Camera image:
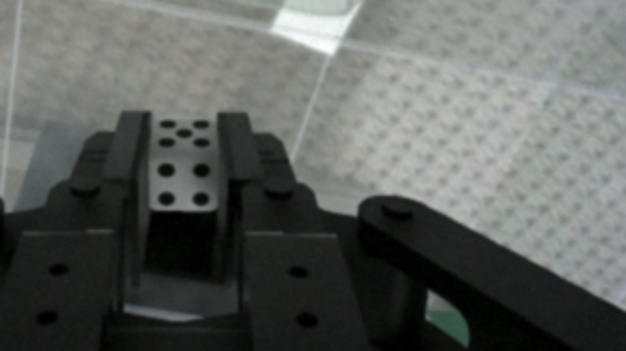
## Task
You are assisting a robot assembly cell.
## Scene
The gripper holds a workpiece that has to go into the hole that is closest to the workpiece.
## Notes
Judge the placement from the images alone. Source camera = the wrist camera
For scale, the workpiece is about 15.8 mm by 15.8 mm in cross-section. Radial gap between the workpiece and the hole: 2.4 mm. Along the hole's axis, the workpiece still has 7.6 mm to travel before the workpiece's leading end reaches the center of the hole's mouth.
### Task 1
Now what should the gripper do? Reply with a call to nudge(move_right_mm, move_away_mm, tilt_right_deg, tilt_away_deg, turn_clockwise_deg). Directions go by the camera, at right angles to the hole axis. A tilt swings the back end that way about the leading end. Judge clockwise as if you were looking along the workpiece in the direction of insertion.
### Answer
nudge(1.4, -5.8, 13, -3, 1)
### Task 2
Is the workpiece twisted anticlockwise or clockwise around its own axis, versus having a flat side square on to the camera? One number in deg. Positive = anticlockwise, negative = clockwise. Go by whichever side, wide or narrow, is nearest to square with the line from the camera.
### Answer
0
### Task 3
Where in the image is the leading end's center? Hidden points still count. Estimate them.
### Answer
[183, 192]
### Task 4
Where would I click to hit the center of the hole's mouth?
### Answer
[177, 235]
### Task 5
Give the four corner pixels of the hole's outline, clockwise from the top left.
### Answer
[137, 196], [221, 211], [223, 278], [128, 262]
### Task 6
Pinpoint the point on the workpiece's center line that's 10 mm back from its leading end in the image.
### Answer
[184, 155]
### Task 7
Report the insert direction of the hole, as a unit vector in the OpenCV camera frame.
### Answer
[-0.21, 0.85, 0.48]
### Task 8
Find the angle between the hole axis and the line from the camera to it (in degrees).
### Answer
46
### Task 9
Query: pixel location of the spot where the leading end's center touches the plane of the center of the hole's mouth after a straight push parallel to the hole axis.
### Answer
[177, 216]
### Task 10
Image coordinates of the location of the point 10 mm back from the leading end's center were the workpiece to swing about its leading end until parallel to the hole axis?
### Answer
[193, 158]
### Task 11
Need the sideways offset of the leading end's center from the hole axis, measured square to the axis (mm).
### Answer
5.9
